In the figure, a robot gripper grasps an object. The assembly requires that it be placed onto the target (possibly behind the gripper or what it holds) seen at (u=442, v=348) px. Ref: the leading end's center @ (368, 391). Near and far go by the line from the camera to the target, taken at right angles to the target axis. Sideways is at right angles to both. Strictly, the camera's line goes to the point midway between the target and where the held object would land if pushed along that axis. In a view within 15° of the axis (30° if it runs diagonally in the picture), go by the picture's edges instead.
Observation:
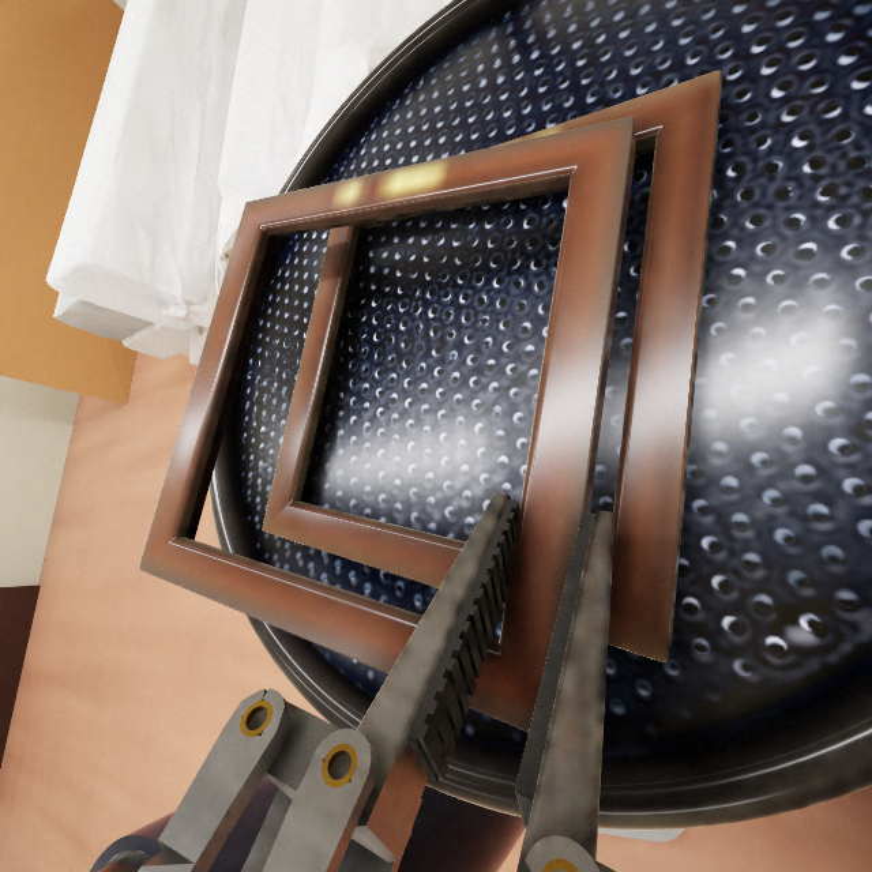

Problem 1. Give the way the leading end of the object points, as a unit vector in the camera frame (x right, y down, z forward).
[0.42, 0.23, 0.88]
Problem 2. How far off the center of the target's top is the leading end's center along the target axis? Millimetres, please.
14 mm
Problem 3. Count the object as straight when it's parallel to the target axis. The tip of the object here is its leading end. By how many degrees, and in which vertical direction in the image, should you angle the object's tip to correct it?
4° up
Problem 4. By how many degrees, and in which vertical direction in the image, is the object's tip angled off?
4° down
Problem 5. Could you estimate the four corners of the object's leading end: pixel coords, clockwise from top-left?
(267, 221), (635, 152), (563, 722), (170, 568)
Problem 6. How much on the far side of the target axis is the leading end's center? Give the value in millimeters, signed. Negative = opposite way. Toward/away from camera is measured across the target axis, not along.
11
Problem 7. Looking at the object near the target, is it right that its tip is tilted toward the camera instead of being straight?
No
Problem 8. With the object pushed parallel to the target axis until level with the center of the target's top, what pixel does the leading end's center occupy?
(389, 401)
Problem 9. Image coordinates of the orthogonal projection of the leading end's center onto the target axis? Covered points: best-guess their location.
(423, 334)
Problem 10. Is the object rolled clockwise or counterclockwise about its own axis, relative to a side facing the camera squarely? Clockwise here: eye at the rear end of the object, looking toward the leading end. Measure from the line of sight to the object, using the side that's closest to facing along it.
Counterclockwise
